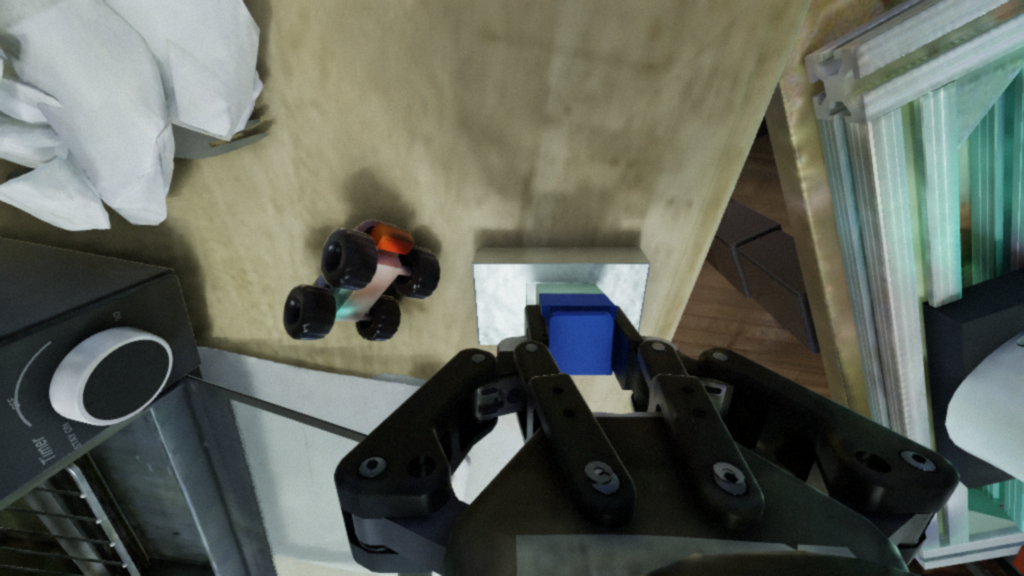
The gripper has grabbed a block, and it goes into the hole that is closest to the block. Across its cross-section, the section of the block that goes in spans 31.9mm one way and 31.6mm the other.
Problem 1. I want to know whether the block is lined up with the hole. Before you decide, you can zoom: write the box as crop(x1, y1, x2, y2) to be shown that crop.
crop(480, 210, 690, 420)
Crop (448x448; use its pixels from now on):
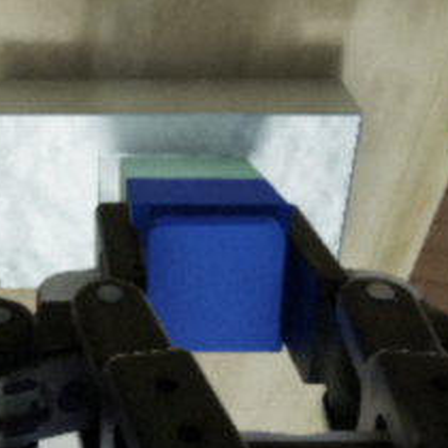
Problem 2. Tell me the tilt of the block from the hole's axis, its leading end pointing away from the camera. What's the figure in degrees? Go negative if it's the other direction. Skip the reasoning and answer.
13
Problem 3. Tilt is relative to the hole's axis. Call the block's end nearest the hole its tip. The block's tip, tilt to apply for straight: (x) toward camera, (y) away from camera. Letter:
x
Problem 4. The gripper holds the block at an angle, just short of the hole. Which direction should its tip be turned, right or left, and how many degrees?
Right, 6 degrees
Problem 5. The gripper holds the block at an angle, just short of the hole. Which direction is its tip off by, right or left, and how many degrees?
Left, 6 degrees
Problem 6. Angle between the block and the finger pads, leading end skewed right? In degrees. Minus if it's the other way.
0
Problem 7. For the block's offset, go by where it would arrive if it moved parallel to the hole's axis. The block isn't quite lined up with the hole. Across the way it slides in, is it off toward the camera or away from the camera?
toward
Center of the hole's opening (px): [161, 210]
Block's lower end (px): [181, 218]
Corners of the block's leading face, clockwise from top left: [119, 156], [247, 156], [240, 277], [117, 278]
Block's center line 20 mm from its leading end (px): [194, 244]
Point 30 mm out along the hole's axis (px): [168, 278]
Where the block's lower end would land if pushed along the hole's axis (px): [179, 203]
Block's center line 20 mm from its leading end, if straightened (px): [187, 264]
